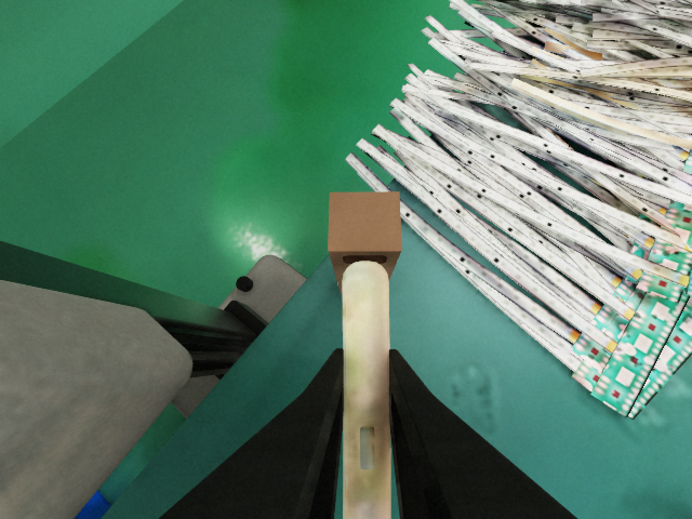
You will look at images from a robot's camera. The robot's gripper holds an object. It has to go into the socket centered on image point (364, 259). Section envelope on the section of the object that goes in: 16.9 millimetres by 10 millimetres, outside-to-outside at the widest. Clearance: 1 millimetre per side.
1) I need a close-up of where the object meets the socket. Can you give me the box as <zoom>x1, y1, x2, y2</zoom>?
<zoom>210, 160, 530, 480</zoom>
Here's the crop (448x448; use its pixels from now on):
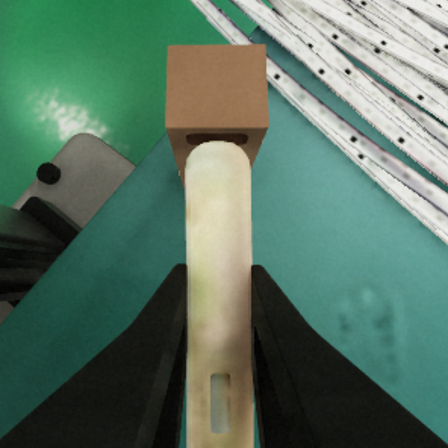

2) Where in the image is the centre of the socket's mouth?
(217, 139)

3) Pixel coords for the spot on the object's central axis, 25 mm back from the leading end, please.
(218, 237)

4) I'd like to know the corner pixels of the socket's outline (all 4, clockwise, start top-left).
(185, 133), (249, 133), (246, 145), (187, 145)

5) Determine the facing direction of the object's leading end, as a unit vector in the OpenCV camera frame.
[0.00, -1.00, 0.05]

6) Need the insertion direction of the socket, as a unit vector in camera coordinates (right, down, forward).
[0.01, -0.95, 0.30]

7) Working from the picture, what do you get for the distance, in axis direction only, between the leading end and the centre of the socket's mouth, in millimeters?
6.4

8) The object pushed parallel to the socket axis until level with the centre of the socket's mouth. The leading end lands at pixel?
(217, 118)

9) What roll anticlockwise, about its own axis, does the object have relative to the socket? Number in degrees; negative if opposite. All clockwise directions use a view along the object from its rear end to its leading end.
-2

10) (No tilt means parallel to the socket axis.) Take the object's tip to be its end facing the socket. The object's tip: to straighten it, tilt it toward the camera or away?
Away, by 15°.

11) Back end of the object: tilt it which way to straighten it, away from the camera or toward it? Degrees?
Toward the camera, 15°

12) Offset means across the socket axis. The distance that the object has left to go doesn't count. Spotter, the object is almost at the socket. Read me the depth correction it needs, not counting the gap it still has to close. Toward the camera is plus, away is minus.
-18.6 mm

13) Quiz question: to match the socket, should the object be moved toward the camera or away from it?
Away from it

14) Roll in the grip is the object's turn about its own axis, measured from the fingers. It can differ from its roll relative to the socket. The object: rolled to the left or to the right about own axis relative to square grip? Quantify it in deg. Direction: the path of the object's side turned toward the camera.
2° right
